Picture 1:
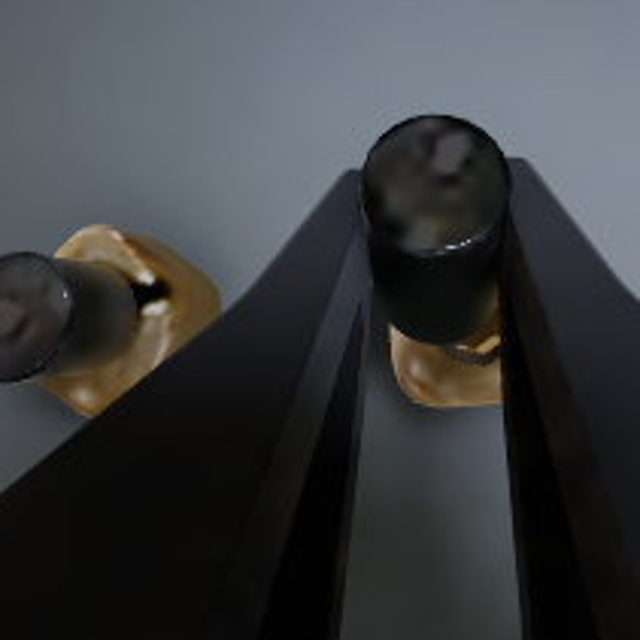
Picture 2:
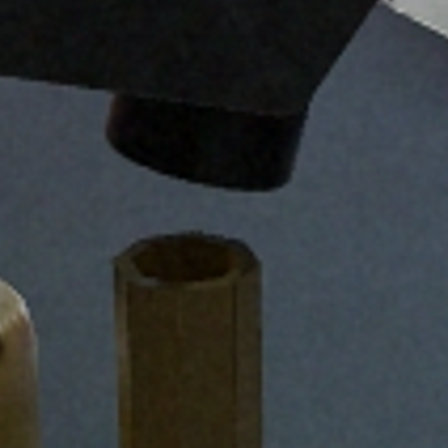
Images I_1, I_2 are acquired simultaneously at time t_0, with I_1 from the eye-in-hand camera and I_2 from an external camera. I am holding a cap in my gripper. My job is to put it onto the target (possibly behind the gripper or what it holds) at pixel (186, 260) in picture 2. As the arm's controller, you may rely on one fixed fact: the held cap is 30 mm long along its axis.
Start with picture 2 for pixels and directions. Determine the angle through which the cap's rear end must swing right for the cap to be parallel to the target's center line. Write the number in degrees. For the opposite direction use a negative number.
-14.6

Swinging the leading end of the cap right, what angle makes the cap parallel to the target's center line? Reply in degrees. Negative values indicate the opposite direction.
14.6

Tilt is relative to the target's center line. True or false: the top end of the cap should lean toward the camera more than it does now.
True

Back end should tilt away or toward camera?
toward

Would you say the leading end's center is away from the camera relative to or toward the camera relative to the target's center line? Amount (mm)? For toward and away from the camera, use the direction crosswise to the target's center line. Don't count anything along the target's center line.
6 mm away

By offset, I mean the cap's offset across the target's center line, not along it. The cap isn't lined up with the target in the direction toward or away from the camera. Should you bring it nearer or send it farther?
Nearer
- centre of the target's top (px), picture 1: (476, 315)
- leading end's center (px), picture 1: (436, 281)
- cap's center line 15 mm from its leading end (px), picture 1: (436, 234)
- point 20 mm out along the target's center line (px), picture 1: (485, 314)
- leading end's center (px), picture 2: (196, 163)
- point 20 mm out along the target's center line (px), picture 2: (179, 24)
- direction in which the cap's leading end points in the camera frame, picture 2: [-0.26, 0.93, 0.27]
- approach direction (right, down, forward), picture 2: [-0.02, 0.90, 0.44]
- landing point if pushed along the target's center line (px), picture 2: (197, 228)
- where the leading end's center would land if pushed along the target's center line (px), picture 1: (436, 282)

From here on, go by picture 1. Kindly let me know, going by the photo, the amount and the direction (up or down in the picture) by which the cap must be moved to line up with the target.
Down, 4 mm

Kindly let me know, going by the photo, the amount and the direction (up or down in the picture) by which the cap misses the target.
Up, 4 mm
